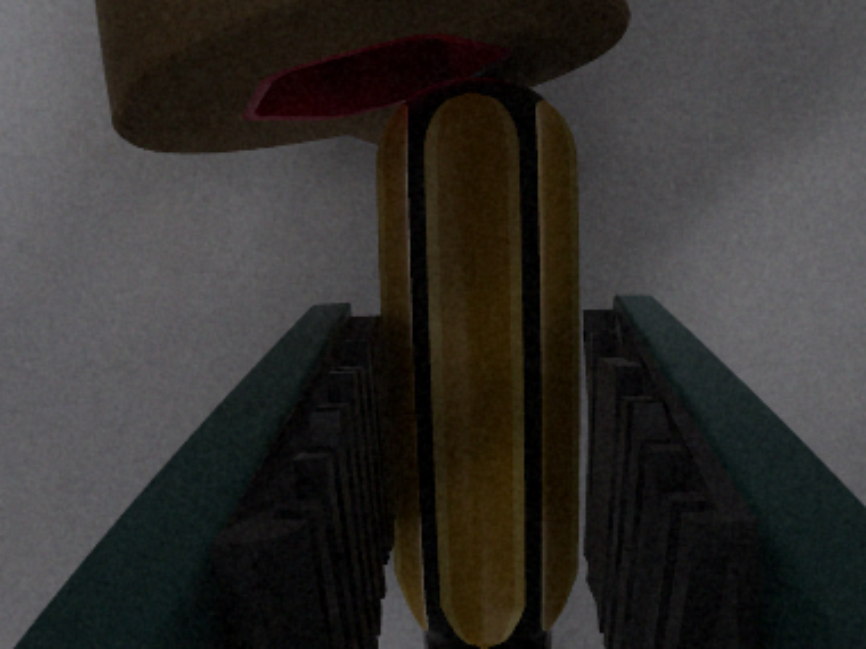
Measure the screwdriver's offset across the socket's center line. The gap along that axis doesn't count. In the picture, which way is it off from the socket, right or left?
right
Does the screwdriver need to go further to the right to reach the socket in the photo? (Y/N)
N
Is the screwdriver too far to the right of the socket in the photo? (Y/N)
Y
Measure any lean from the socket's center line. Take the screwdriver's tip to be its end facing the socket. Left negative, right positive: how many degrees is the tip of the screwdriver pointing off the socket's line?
10°
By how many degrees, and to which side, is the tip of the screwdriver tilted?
10° to the right
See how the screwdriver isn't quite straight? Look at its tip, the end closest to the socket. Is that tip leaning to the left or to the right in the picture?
Right
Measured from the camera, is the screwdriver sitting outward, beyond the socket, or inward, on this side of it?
Outward
